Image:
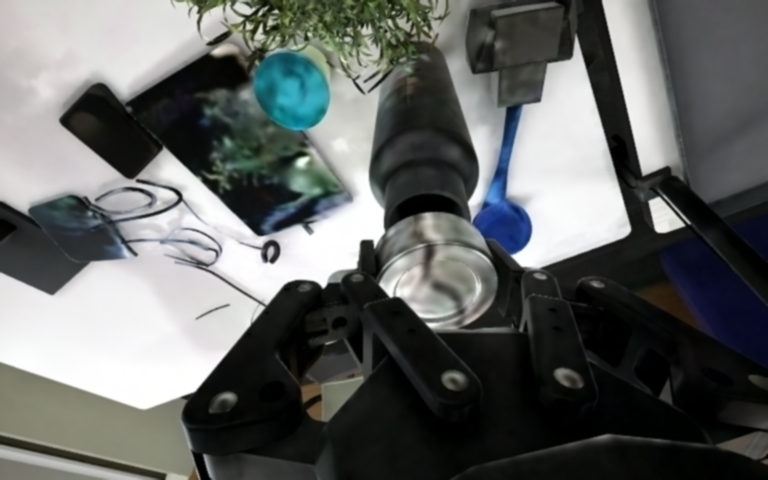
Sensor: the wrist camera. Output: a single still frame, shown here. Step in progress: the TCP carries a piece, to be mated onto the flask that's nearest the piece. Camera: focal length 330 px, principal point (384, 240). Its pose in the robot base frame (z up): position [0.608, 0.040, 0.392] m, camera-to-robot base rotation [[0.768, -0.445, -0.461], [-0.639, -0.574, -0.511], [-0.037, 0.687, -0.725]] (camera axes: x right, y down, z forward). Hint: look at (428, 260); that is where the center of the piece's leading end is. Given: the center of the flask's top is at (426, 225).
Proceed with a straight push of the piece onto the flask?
No. Swing the piece's tail end 6 degrees to the left and 7 degrees further from the camera, pivoting on its leading end. Shift the piece 0.7 mm to the right. Then push it straight on.
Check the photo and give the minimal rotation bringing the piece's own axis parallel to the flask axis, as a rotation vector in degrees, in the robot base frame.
[3, -9, 0]
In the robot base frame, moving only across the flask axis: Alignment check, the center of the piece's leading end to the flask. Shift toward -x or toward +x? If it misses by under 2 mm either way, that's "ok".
ok
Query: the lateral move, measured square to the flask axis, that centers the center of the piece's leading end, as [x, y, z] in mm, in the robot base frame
[0.5, -0.5, 0.0]
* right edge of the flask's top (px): (471, 221)
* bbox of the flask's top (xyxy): [383, 189, 471, 255]
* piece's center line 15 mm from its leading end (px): (433, 280)
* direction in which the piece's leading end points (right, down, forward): [-0.05, -0.58, 0.81]
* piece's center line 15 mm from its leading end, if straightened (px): (430, 283)
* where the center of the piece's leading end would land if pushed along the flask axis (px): (425, 224)
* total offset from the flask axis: 0.7 mm
